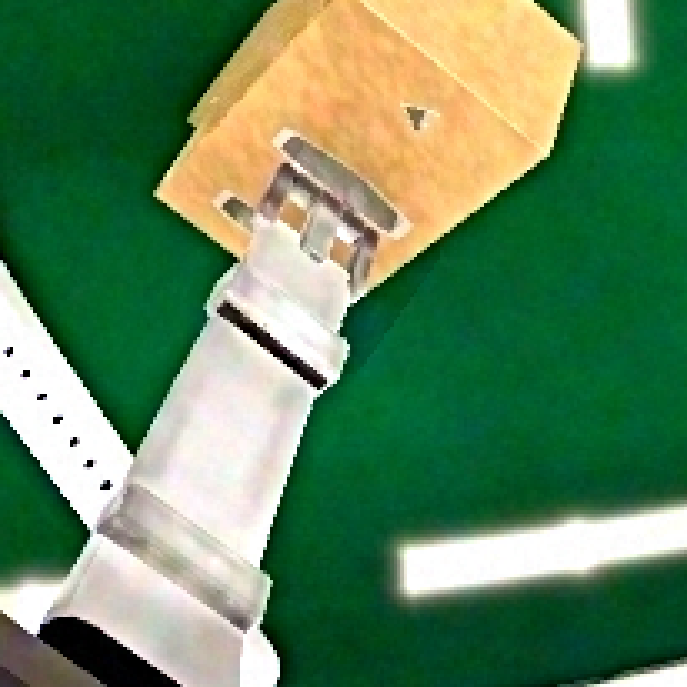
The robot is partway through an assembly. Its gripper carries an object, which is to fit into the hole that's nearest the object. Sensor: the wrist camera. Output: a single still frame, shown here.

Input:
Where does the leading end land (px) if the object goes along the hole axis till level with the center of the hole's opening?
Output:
(341, 179)
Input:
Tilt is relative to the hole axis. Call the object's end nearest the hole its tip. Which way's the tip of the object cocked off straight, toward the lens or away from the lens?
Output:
Away
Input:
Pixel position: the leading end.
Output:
(331, 200)
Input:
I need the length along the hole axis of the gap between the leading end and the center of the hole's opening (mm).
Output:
5.3 mm
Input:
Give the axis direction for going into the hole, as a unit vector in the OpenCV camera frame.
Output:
[0.34, -0.67, 0.65]
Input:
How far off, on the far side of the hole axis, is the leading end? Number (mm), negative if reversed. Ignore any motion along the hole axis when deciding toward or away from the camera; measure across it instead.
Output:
-0.5
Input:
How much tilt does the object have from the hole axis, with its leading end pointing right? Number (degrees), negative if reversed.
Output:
-1
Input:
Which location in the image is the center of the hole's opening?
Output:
(344, 183)
